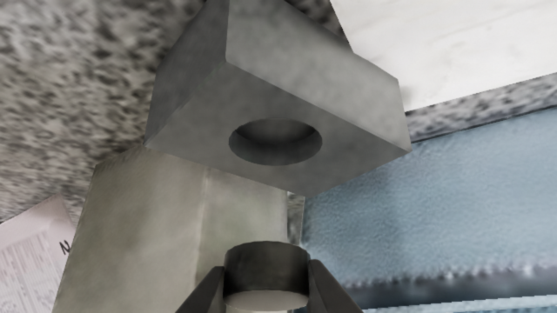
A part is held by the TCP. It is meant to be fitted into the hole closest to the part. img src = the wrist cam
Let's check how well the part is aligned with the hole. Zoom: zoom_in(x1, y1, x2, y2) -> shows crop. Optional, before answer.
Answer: zoom_in(150, 3, 460, 313)
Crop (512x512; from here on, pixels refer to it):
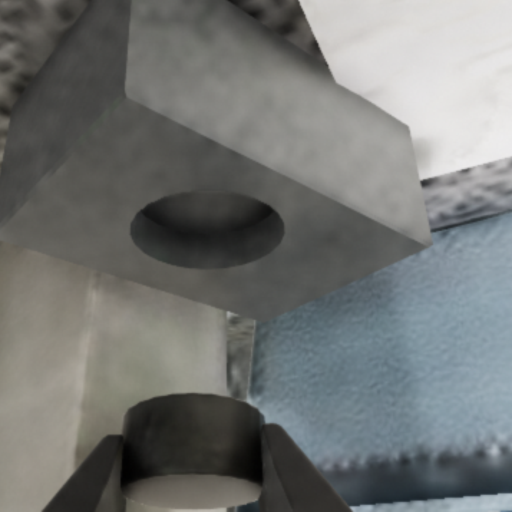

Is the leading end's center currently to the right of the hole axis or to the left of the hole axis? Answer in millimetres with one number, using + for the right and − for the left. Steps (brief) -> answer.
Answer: Leading end at [193, 418], hole at [207, 234]
Gap along the axis ≈ 28.5 mm
Pushed straight in, it lands at [194, 275]
Its miss has a component of 13.1 px to the left
Scale that way ≈ 5.28 px/mm
Offset = 13.1 / 5.28 = 2.5 mm
Answer: -2.5

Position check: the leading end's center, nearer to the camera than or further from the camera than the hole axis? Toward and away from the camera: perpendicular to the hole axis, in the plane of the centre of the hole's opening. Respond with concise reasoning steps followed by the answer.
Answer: Leading end at [193, 418], hole at [207, 234]
Gap along the axis ≈ 28.5 mm
Pushed straight in, it lands at [194, 275]
Its miss has a component of 41.8 px further from the camera
Scale that way ≈ 2.52 px/mm
Offset = 41.8 / 2.52 = 16.6 mm
Answer: further

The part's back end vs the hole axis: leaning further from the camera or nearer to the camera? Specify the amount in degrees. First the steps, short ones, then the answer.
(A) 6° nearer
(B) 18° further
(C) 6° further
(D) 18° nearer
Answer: If it were straight, the part would be seen about 76° from end-on
It's seen about 70° from end-on
Its back end leans 76 - 70 = 6° nearer to the camera, so its leading end points further from the camera
Answer: A

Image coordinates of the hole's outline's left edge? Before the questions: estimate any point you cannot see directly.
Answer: [129, 234]

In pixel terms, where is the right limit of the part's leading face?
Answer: [265, 418]

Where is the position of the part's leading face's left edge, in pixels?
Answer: [122, 417]

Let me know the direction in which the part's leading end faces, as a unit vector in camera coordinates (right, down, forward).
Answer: [0.00, -0.83, 0.56]
